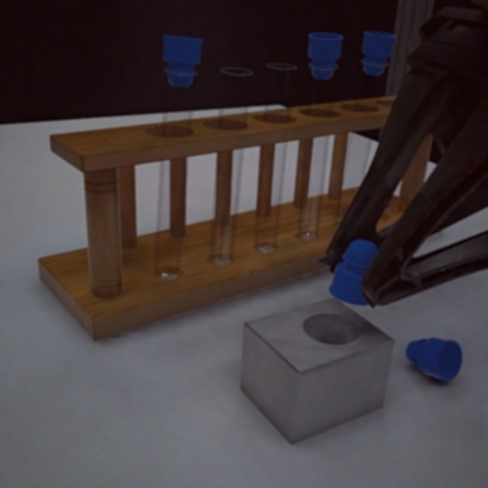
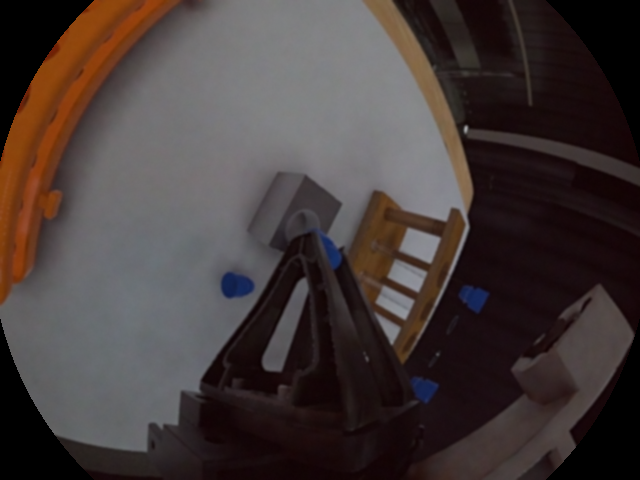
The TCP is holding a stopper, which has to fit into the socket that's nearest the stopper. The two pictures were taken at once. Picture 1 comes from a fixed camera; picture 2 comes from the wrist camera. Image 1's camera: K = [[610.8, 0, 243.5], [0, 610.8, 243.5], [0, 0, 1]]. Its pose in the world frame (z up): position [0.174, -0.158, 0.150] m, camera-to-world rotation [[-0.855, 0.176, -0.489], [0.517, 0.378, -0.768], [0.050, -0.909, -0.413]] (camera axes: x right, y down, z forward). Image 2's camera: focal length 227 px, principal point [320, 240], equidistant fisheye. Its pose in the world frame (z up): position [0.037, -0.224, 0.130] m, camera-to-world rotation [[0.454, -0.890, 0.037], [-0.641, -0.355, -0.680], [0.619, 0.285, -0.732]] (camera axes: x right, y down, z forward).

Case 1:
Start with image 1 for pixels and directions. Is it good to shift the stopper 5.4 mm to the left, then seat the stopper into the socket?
No. Tilt the stopper's rear end 7 degrees to the left and 5 degrees nearer to the camera, pivoting on its leading end. Then make that move, and push it straight in.
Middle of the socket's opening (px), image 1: [331, 328]
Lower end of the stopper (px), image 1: [351, 294]
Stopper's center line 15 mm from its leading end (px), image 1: [361, 256]
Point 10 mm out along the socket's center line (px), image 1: [334, 304]
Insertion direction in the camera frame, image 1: [-0.05, 0.91, 0.41]
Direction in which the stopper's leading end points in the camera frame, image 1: [-0.18, 0.92, 0.35]
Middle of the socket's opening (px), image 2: [303, 230]
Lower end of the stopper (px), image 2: [311, 243]
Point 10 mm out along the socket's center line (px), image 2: [313, 234]
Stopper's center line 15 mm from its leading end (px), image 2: [328, 257]
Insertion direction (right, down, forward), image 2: [-0.62, -0.28, 0.73]
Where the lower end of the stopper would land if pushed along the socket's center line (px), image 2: [295, 236]
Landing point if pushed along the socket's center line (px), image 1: [346, 328]
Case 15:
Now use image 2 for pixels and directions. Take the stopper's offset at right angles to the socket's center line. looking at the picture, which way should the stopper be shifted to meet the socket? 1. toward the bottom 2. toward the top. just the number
2
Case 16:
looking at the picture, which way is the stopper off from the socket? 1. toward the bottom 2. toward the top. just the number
1
